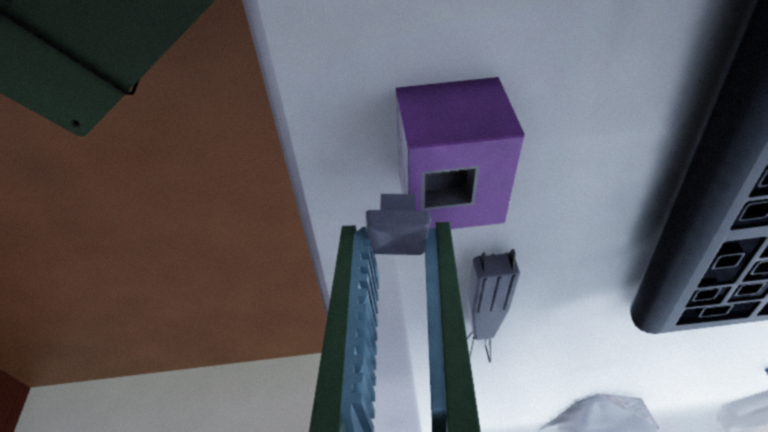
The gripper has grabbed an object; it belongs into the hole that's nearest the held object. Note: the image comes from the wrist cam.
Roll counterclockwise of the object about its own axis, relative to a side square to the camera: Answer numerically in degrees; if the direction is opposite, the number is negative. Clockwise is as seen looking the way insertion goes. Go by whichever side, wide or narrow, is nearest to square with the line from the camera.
-2.9
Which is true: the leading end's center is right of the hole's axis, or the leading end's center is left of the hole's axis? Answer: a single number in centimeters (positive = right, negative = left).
-1.4
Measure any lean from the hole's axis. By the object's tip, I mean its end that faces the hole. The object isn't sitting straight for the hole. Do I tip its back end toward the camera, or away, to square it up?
Toward
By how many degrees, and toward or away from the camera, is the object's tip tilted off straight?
8.2 degrees, toward the camera.
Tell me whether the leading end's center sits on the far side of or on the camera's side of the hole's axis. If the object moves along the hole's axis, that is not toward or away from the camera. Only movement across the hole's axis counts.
Camera's side
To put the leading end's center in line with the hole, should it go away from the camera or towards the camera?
Away
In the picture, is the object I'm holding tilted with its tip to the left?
No
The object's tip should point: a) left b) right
a
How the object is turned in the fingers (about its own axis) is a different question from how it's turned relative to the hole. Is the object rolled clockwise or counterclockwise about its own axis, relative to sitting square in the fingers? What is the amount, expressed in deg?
6.6° clockwise
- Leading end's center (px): (397, 203)
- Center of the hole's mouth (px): (449, 189)
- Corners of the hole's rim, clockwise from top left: (425, 174), (475, 168), (471, 202), (424, 207)
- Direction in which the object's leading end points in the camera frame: [0.01, -0.86, 0.52]
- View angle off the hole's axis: 47.9°
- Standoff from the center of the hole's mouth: 0.6 cm
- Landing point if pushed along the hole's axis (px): (394, 188)
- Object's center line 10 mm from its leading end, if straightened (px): (401, 232)
